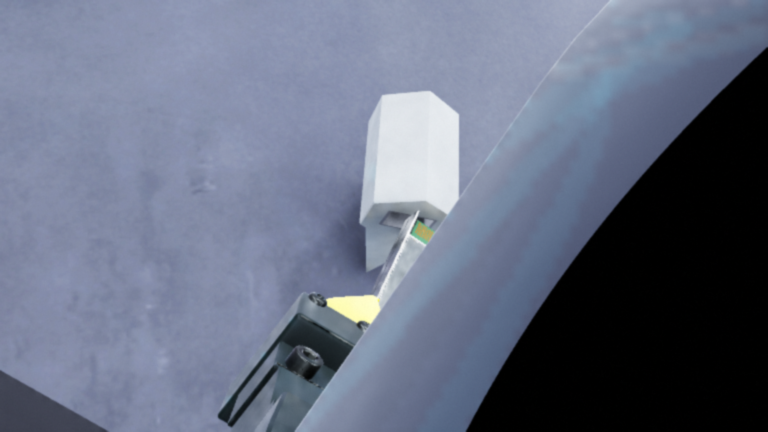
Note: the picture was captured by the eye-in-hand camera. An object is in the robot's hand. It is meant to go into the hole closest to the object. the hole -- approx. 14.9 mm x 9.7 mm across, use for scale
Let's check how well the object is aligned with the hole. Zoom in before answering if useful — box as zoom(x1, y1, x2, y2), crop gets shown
zoom(340, 140, 500, 300)
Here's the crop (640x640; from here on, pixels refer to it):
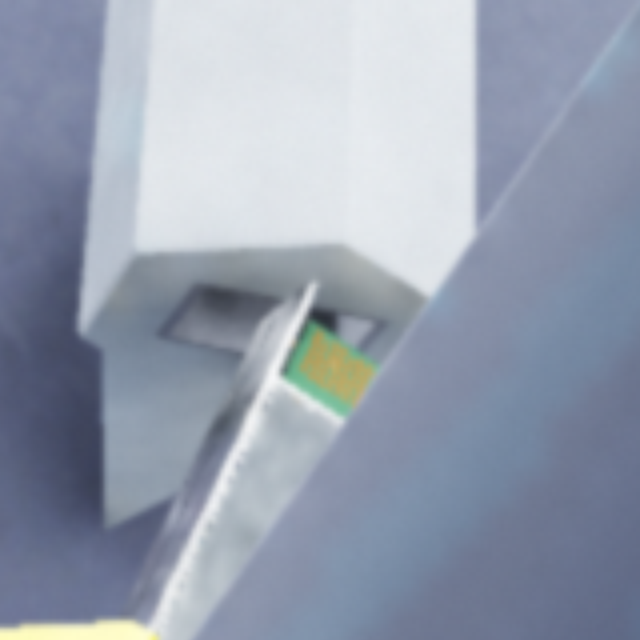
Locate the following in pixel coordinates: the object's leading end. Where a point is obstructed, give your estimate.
(359, 339)
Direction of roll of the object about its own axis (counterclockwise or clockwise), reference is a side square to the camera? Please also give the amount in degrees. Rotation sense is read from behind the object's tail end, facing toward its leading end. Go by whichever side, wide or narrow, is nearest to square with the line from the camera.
Clockwise, 17°
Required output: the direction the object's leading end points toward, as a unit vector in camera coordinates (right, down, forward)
[0.38, -0.75, 0.55]
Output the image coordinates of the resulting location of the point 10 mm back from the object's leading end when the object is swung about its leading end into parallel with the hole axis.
(355, 456)
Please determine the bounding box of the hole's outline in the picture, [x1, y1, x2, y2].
[167, 287, 378, 369]
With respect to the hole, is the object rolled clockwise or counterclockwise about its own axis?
Clockwise
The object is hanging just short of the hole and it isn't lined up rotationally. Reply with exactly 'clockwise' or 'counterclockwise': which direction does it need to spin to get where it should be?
counterclockwise
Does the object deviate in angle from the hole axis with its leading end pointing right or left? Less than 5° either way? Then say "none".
Right
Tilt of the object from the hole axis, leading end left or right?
Right
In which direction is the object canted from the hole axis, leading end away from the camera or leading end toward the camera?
Away
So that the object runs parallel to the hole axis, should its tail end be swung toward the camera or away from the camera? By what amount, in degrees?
Away, 10°
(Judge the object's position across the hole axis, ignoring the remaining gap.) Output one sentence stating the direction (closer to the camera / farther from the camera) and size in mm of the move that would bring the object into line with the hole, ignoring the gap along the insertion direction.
Move it 6 mm farther from the camera.
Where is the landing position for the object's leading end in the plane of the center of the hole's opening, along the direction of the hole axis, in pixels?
(360, 302)
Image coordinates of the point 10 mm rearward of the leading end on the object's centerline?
(315, 438)
